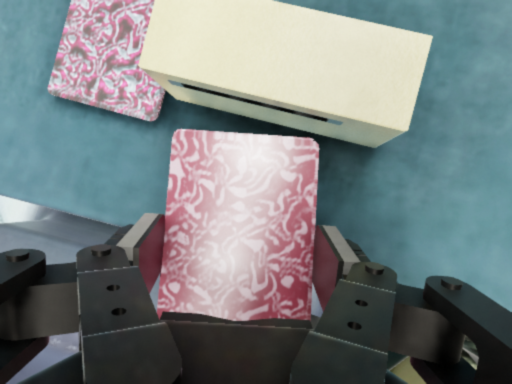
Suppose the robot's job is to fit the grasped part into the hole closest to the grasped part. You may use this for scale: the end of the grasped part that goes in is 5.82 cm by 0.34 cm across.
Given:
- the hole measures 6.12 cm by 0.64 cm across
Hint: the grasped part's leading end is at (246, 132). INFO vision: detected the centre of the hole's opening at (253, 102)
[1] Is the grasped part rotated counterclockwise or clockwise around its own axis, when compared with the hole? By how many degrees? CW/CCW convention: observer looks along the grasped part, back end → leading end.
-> clockwise, 6 deg
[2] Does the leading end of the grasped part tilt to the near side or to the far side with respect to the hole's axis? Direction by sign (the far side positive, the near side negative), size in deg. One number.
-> 7
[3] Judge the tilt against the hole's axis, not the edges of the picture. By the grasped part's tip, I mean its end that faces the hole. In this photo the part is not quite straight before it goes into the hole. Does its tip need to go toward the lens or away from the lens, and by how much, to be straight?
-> Toward the lens, 7°
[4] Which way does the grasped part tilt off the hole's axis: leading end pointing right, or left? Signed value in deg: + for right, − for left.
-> -10
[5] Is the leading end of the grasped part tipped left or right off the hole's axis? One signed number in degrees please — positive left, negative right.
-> 10
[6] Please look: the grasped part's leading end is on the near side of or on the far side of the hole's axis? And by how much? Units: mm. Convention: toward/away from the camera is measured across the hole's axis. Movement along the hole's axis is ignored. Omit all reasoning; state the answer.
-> near side, 2.2 mm
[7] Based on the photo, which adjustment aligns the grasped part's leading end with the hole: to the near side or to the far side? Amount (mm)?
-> far side, 2.2 mm
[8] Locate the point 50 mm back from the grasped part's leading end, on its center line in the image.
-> (237, 259)
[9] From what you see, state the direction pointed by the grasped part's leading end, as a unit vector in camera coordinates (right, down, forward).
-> [0.06, -0.99, 0.10]
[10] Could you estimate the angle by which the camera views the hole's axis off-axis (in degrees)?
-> 78 deg
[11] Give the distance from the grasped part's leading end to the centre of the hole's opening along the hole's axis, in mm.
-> 12.8 mm
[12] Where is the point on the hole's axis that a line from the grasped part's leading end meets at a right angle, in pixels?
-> (245, 133)
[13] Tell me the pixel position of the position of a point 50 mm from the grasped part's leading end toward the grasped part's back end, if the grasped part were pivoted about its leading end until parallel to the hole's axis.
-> (214, 253)
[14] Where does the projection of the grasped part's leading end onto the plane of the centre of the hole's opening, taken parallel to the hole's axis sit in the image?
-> (254, 101)
